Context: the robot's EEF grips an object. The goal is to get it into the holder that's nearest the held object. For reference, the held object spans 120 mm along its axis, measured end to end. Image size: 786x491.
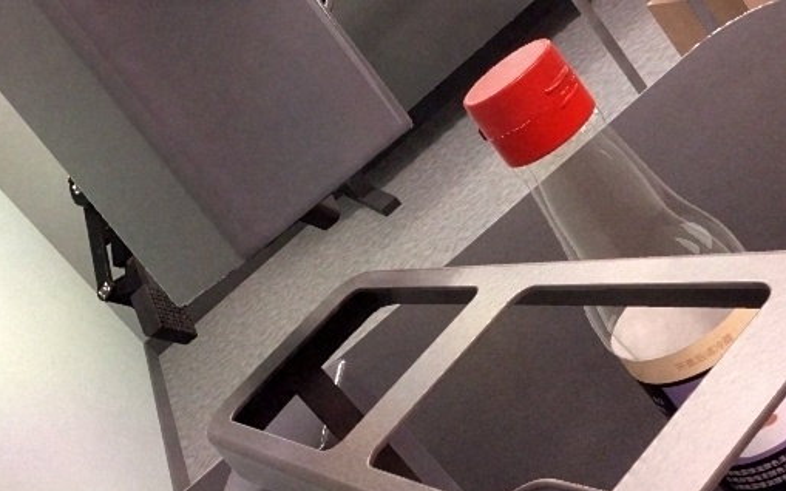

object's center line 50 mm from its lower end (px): [128, 21]
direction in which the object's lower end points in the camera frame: [0.62, 0.78, 0.10]
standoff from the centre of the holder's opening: 33.1 mm
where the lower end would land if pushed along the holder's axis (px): [390, 342]
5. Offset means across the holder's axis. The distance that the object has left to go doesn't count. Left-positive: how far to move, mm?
9.9 mm
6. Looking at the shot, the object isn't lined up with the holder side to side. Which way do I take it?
Left
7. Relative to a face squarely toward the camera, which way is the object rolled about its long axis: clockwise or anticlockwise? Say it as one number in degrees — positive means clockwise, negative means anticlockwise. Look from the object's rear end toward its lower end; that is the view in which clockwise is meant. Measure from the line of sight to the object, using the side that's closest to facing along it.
-24
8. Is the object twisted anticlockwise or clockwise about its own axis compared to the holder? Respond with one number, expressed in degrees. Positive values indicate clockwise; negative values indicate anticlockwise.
-5
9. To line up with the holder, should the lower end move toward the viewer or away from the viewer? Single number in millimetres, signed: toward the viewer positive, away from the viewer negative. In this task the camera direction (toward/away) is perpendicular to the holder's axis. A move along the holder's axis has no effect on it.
-10.9
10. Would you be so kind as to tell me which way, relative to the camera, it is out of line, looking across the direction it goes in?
Toward the camera
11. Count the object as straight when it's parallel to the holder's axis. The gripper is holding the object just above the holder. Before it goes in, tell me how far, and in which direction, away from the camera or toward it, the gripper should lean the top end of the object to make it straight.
11 degrees, toward the camera
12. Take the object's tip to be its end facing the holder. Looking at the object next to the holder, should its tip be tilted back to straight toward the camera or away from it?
Its tip should be tilted back away from the camera.
